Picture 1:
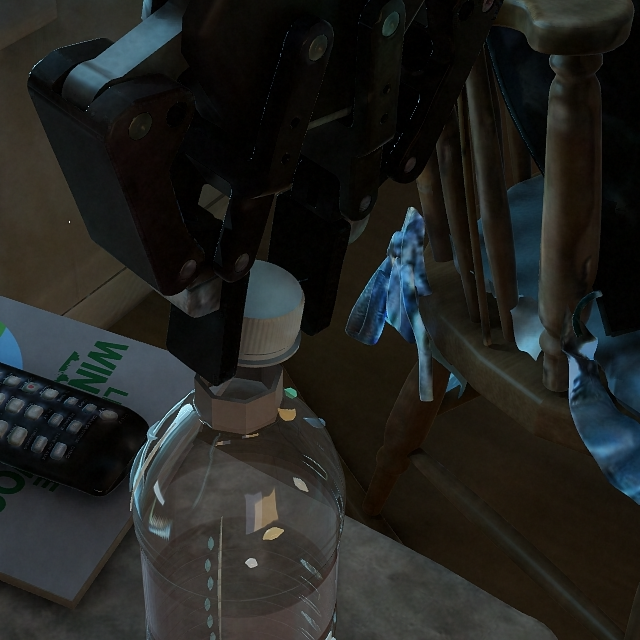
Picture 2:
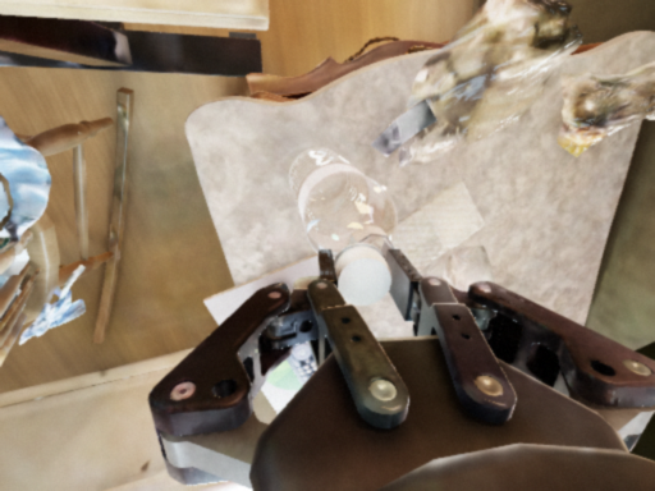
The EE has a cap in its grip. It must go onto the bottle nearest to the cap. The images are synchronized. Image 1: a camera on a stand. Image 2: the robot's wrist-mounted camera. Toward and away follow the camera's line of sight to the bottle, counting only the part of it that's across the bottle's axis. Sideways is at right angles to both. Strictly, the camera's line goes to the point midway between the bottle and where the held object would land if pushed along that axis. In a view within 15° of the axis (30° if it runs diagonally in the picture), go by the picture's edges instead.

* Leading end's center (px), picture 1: (246, 332)
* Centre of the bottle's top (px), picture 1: (238, 372)
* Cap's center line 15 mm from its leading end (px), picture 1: (253, 289)
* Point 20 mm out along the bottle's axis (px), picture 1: (238, 317)
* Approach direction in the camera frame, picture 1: [-0.04, 0.76, 0.65]
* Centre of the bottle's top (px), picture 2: (373, 253)
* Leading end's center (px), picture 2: (359, 268)
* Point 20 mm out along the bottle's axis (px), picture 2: (386, 270)
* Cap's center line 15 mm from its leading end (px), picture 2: (364, 282)
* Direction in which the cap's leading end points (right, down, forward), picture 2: [-0.07, -0.37, 0.93]
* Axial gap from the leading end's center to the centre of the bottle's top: 5.1 mm
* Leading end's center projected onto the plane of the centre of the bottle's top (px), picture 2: (356, 264)
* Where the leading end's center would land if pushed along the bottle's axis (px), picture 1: (246, 345)
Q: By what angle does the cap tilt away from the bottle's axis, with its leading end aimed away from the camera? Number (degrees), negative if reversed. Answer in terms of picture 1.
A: -2
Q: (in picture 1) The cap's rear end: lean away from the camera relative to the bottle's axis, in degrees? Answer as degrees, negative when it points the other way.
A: 2
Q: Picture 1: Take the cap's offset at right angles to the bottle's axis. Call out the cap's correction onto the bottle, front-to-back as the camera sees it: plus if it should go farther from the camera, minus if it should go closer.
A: -11.1 mm
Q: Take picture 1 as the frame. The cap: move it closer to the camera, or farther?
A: Closer
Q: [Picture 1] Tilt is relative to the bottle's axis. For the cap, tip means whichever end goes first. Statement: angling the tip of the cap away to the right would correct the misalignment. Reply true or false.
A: true
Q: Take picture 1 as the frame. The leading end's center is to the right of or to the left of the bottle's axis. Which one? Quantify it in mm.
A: Right, 2.2 mm
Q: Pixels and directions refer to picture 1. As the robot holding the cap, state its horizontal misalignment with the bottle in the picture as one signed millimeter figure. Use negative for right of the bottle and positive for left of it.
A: -2.2 mm
